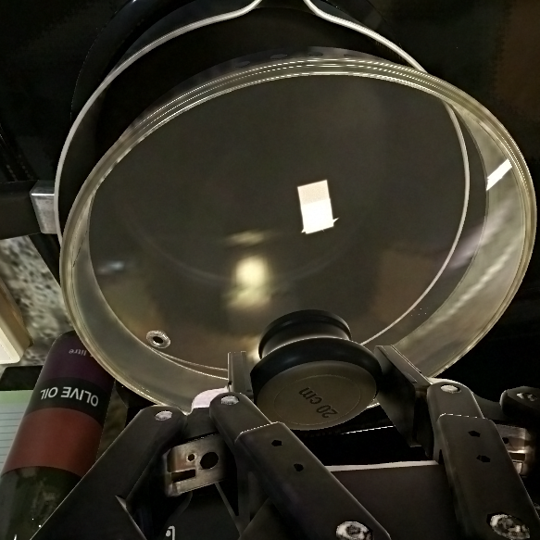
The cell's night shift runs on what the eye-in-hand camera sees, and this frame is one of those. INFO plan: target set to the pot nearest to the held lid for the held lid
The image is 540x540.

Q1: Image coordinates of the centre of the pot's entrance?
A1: [263, 246]

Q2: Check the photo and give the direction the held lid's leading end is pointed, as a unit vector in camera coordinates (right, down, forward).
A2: [-0.06, -0.68, 0.73]

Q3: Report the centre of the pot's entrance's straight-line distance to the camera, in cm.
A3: 21.7 cm

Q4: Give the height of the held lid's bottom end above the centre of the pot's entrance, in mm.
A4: 10

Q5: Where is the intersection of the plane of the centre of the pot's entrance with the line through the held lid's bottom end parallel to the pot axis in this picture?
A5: [284, 255]

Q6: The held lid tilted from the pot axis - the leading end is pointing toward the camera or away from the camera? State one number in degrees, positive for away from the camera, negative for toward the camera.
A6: -2

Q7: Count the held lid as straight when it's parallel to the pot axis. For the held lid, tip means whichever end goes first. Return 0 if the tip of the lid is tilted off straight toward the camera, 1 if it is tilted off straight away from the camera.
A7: 0

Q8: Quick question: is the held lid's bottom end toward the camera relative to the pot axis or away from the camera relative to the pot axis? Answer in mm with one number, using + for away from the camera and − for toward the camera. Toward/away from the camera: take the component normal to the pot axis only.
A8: 8

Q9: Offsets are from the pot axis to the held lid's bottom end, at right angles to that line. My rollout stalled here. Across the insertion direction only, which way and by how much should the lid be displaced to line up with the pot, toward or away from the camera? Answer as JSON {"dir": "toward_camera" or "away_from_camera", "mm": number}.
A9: {"dir": "toward_camera", "mm": 8}

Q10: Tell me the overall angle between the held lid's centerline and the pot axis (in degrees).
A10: 2
